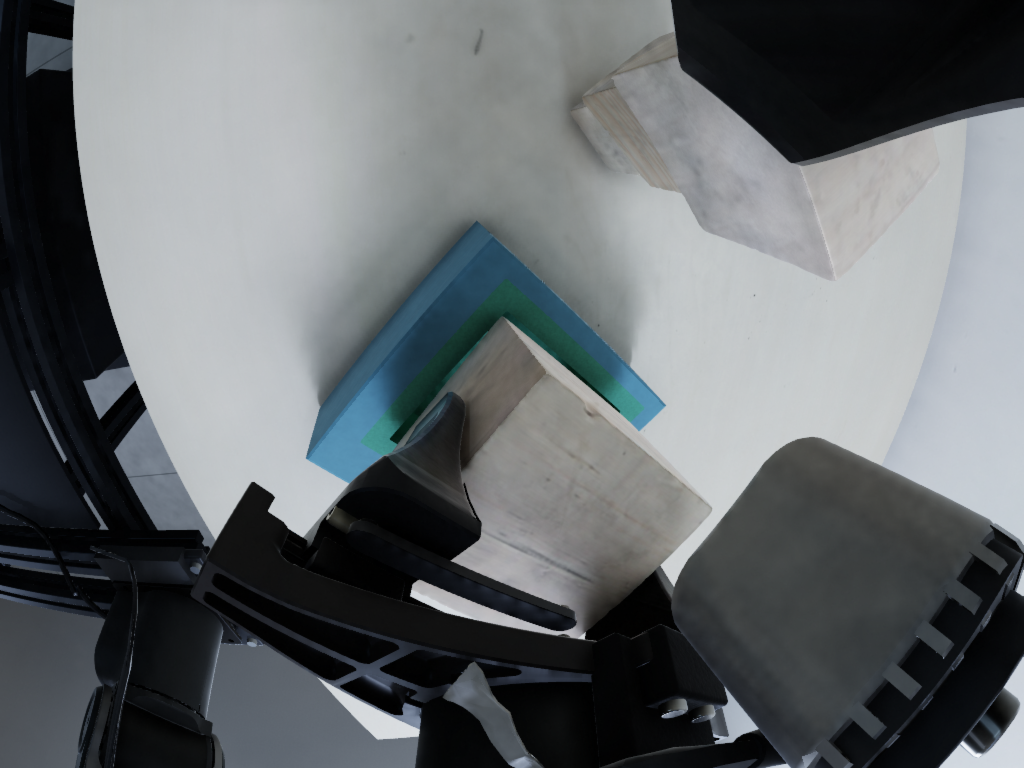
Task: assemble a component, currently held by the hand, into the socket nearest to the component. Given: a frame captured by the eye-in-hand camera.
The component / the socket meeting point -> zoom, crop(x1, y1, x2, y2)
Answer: crop(190, 190, 640, 640)
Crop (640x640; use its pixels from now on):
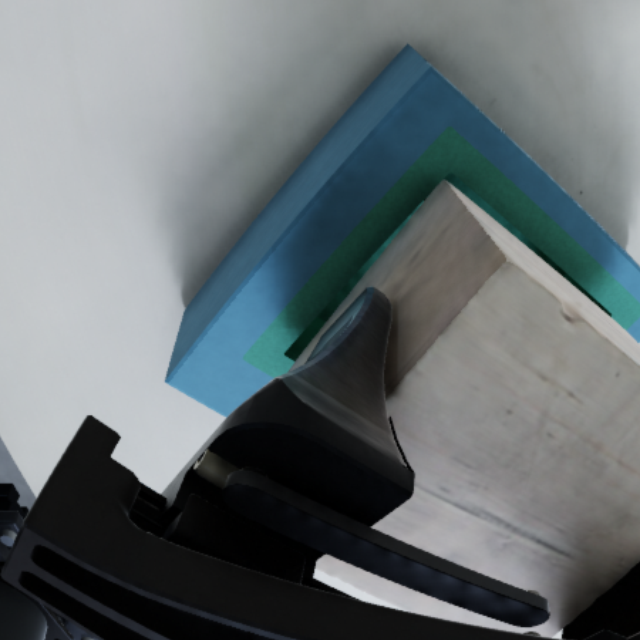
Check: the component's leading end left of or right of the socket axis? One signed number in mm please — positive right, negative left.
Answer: -0.4
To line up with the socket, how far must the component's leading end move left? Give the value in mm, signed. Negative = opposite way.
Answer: -0.4
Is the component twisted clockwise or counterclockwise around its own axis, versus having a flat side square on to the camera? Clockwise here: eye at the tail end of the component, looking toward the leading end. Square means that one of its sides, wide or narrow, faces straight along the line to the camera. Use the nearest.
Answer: counterclockwise
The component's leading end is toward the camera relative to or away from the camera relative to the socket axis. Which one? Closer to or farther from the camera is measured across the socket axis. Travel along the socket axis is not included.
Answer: toward
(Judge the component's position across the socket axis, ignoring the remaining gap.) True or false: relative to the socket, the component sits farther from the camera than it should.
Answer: False
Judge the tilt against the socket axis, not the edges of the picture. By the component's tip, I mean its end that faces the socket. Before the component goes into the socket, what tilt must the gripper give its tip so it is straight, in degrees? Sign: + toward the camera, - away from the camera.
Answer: +10.4°
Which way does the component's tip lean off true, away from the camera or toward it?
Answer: Away
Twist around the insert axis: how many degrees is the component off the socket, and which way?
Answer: 2.0°, counterclockwise
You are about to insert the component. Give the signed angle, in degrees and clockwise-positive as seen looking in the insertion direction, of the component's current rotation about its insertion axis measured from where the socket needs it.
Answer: -2.0°
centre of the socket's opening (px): (455, 334)
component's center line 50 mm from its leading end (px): (492, 434)
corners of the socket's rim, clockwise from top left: (450, 171), (613, 314), (458, 456), (282, 354)
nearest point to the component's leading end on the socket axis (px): (461, 352)
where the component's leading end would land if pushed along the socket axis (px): (453, 332)
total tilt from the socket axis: 10.4°
